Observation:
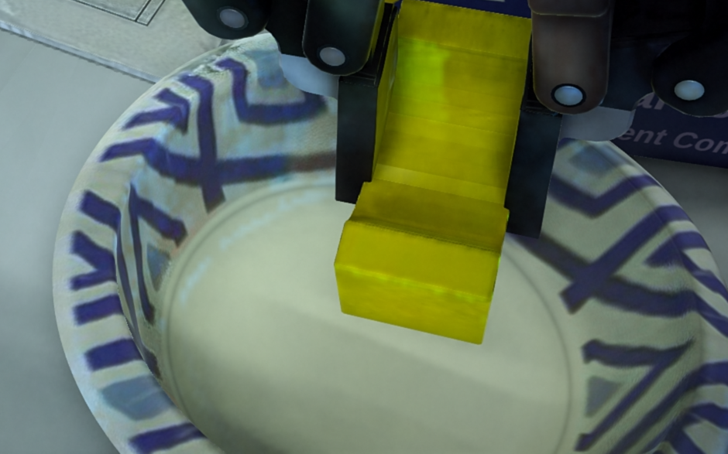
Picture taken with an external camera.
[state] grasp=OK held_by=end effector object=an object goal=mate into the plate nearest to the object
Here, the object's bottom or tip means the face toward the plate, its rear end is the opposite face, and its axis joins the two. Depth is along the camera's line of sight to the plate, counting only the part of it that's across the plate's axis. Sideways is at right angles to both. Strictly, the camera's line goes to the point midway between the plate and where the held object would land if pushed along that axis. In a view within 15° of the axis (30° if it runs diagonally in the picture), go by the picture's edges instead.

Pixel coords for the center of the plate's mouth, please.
(404, 256)
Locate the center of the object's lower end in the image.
(440, 197)
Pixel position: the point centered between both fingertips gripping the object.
(444, 175)
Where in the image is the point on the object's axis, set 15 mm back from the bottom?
(442, 169)
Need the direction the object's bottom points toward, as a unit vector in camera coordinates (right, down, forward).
[0.13, 0.43, 0.89]
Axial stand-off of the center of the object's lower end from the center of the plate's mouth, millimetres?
16.8 mm
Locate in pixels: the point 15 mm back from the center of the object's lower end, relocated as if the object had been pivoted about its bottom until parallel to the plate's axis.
(458, 150)
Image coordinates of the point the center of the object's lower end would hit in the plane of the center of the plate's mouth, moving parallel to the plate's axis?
(421, 246)
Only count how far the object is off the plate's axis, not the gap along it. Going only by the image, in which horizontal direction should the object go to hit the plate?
Leftward
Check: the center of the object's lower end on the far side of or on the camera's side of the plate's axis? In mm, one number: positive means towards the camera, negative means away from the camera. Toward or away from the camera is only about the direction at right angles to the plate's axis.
-4.7
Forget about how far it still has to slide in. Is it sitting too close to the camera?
No
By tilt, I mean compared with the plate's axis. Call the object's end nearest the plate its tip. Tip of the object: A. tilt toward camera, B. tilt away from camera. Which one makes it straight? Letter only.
A
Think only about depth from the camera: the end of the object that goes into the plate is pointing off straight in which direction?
Away from the camera
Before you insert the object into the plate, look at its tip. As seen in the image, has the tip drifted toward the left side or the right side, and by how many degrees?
The right side, 6 degrees
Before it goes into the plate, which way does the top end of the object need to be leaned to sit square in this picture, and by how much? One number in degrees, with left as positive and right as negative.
-6°
